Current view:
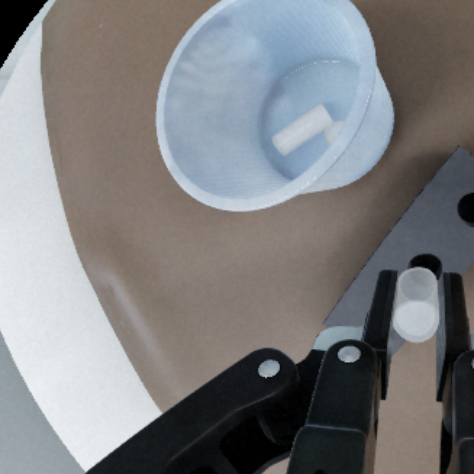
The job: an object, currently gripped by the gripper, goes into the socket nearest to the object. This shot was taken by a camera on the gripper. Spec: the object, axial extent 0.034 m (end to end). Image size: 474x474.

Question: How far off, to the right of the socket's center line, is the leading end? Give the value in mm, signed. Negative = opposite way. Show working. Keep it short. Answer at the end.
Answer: Leading end at [417, 285], socket at [425, 270]
Gap along the axis ≈ 39.4 mm
Pushed straight in, it lands at [420, 262]
Its miss has a component of 4.9 px to the left
Scale that way ≈ 1.96 px/mm
Offset = 4.9 / 1.96 = 2.5 mm
Answer: -2.5

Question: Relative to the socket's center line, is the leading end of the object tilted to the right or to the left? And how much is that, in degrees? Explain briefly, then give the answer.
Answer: Leading end at [417, 285]
30 mm back along its center line: [416, 315]
If it were straight, that would be at [414, 315]
The difference has a component of 2.0 px to the right
At about 3.2 px/mm, that's 2.0 / 3.2 = 0.6 mm
Its tail end leans asin(0.6 / 30) = 1° that way, so its leading end points to the left
Answer: left, 1°

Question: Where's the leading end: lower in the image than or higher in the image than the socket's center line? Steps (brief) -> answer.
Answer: Leading end at [417, 285], socket at [425, 270]
Gap along the axis ≈ 39.4 mm
Pushed straight in, it lands at [420, 262]
Its miss has a component of 7.8 px toward the top of the picture
Scale that way ≈ 1.9 px/mm
Offset = 7.8 / 1.9 = 4.1 mm
Answer: higher

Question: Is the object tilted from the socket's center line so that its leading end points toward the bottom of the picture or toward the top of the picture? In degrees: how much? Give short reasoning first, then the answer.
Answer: Leading end at [417, 285]
30 mm back along its center line: [416, 315]
If it were straight, that would be at [414, 315]
The difference has a component of 0.6 px toward the bottom of the picture
At about 2.96 px/mm, that's 0.6 / 2.96 = 0.2 mm
Its tail end leans asin(0.2 / 30) = 0° that way
Answer: 0°
